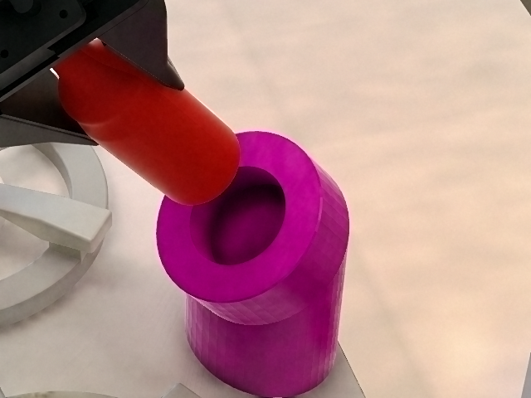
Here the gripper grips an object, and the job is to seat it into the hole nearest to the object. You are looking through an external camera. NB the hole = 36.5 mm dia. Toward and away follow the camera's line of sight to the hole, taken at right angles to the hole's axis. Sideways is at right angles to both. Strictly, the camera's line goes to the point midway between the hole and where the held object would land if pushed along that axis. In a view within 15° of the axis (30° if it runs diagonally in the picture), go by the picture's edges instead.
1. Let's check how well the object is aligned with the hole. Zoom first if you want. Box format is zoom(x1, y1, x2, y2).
zoom(40, 40, 350, 350)
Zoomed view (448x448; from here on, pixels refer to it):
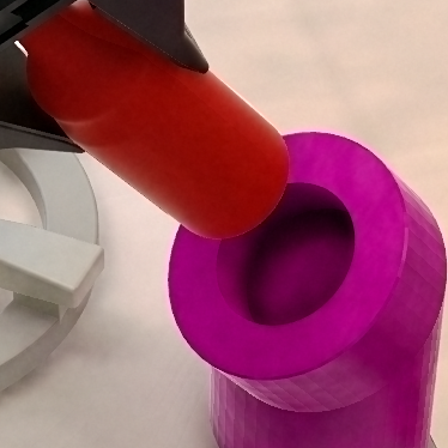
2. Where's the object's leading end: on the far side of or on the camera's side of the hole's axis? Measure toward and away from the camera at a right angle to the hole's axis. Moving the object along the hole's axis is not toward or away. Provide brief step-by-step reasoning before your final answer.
Leading end at (232, 179), hole at (284, 253)
Gap along the axis ≈ 19.3 mm
Pushed straight in, it lands at (269, 211)
Its miss has a component of 38.9 px away from the camera
Scale that way ≈ 3.43 px/mm
Offset = 38.9 / 3.43 = 11.3 mm
Answer: far side
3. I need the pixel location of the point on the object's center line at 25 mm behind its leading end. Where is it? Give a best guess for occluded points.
(181, 137)
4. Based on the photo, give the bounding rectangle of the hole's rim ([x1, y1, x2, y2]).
[216, 182, 354, 325]
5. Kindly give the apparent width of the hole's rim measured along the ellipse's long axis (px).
154
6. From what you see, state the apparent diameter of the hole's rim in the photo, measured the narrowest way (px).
126
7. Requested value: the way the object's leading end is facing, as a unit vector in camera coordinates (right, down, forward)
[0.44, 0.37, 0.82]
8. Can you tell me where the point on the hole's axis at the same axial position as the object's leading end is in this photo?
(247, 222)
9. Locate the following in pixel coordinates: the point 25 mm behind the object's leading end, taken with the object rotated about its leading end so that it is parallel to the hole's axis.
(182, 136)
